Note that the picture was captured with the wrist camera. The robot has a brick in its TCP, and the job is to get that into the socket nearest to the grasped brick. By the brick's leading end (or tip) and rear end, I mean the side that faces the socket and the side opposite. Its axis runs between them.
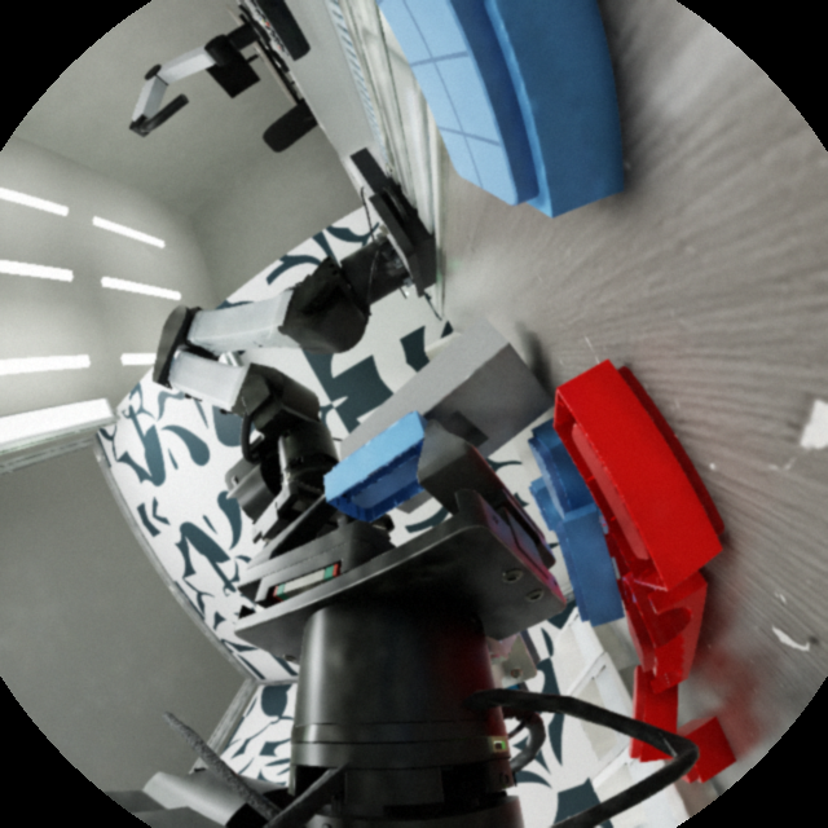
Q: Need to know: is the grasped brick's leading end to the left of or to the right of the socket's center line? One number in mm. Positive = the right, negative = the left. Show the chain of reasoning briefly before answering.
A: Leading end at (384, 452), socket at (430, 459)
Gap along the axis ≈ 0.7 mm
Pushed straight in, it lands at (384, 451)
Its miss has a component of 42.8 px to the left
Scale that way ≈ 1.76 px/mm
Offset = 42.8 / 1.76 = 24.3 mm
Final answer: -24.3
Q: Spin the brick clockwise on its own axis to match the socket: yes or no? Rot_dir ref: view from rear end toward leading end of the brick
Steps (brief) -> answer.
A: Across its leading end, its midline runs from (346, 479) to (427, 423)
Matched to the socket, that would run from (350, 481) to (423, 420)
So it's rolled about 6° clockwise
Final answer: no
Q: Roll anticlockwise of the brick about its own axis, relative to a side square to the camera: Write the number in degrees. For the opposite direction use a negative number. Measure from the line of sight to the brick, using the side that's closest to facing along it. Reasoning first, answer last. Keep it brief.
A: Across its leading end, its midline runs from (346, 479) to (427, 423)
Square to the camera, that would run from (332, 463) to (436, 441)
So it's rolled about 31° anticlockwise
Final answer: +31
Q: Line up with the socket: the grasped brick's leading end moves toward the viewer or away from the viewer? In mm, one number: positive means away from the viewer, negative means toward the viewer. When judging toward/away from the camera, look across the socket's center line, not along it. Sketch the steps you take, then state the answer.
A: Leading end at (384, 452), socket at (430, 459)
Gap along the axis ≈ 0.7 mm
Pushed straight in, it lands at (384, 451)
Its miss has a component of 18.7 px toward the viewer
Scale that way ≈ 1.22 px/mm
Offset = 18.7 / 1.22 = 15.3 mm
Final answer: +15.3
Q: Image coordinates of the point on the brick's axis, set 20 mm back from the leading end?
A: (390, 480)
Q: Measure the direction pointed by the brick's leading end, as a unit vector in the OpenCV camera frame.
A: [-0.21, -0.61, 0.76]
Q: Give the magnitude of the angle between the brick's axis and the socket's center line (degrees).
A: 1°
